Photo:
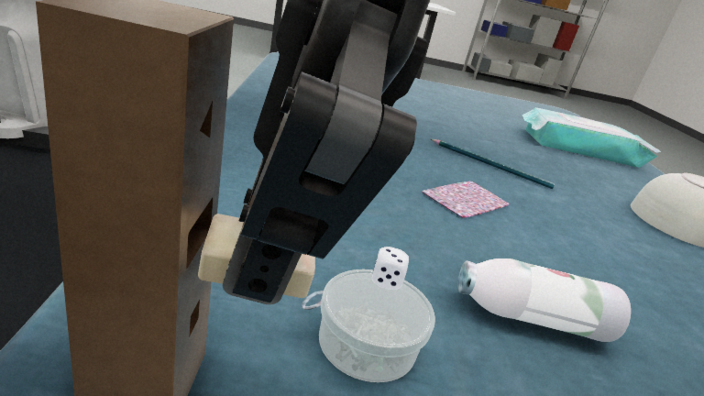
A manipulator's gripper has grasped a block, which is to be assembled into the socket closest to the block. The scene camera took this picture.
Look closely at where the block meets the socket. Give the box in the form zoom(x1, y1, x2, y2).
zoom(170, 150, 360, 340)
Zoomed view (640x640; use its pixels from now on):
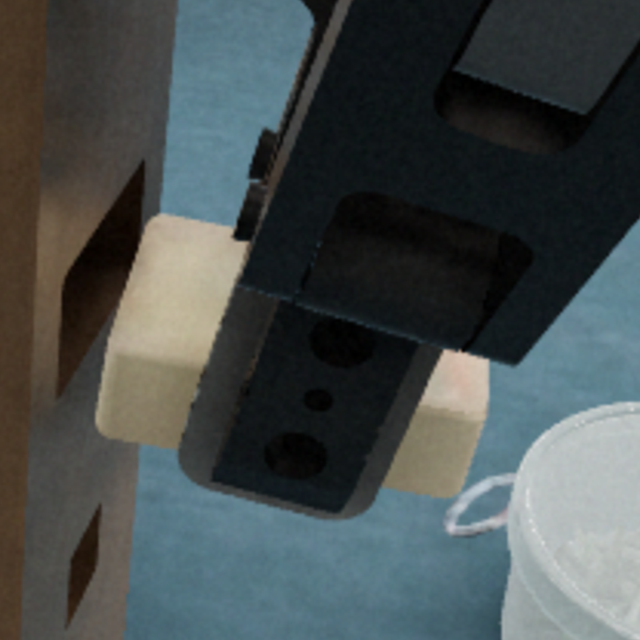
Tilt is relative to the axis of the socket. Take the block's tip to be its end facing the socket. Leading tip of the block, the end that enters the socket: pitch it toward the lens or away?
Away
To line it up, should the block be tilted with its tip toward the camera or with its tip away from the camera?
Tilt it 6.4° with its tip away from the camera.
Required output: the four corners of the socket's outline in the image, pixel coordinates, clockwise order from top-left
(146,154), (137,269), (55,404), (62,277)
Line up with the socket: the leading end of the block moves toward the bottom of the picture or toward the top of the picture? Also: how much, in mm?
Up, 4.5 mm
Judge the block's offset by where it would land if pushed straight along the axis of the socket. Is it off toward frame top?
No
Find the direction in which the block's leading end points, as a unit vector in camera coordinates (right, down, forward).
[-0.96, -0.21, -0.17]
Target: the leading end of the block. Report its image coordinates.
(118,315)
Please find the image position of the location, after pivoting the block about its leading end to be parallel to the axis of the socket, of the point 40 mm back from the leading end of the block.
(454,381)
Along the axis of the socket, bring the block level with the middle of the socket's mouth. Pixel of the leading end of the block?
(98,311)
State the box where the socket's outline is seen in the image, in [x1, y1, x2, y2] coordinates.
[55, 154, 146, 404]
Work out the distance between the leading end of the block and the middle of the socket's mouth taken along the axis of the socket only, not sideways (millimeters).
2.4 mm
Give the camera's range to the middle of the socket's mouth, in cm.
19.0 cm
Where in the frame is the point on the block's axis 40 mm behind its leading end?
(453,379)
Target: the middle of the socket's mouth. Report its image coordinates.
(103,273)
